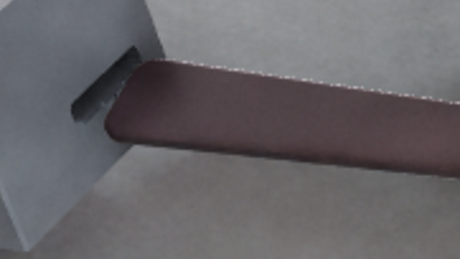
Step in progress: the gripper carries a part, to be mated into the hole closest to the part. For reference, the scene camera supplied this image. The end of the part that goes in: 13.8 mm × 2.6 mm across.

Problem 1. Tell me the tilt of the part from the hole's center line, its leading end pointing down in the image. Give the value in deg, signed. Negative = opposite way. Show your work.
Leading end at (120, 98)
30 mm back along its center line: (324, 123)
If it were straight, that would be at (308, 119)
The difference has a component of 2.6 px down in the image
At about 8.17 px/mm, that's 2.6 / 8.17 = 0.3 mm
Its tail end leans asin(0.3 / 30) = 1° that way, so its leading end points up in the image
Final answer: -1

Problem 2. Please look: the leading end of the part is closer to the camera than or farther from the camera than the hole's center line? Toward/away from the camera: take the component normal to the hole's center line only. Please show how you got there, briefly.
Leading end at (120, 98), hole at (107, 86)
Gap along the axis ≈ 3.7 mm
Pushed straight in, it lands at (99, 95)
Its miss has a component of 6.9 px closer to the camera
Scale that way ≈ 4.99 px/mm
Offset = 6.9 / 4.99 = 1.4 mm
Final answer: closer

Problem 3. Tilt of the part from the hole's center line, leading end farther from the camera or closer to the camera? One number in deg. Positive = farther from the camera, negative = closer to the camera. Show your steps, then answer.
If it were straight, the part would be seen about 50° from end-on
It's seen about 57° from end-on
Its tail end leans 57 - 50 = 7° farther from the camera, so its leading end points closer to the camera
Final answer: -7

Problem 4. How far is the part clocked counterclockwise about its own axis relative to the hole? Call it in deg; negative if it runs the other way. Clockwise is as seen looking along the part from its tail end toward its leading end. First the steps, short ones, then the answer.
Across its leading end, its midline runs from (98, 134) to (142, 62)
Matched to the hole, that would run from (95, 126) to (145, 70)
So it's rolled about 12° counterclockwise
Final answer: +12
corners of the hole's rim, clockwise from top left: (68, 106), (135, 42), (144, 67), (78, 131)
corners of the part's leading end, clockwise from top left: (138, 55), (145, 69), (102, 140), (95, 127)
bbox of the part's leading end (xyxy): [95, 55, 145, 140]
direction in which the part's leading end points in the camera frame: [-0.88, -0.09, 0.47]
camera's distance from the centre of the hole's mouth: 26.3 cm
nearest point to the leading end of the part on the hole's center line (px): (128, 88)
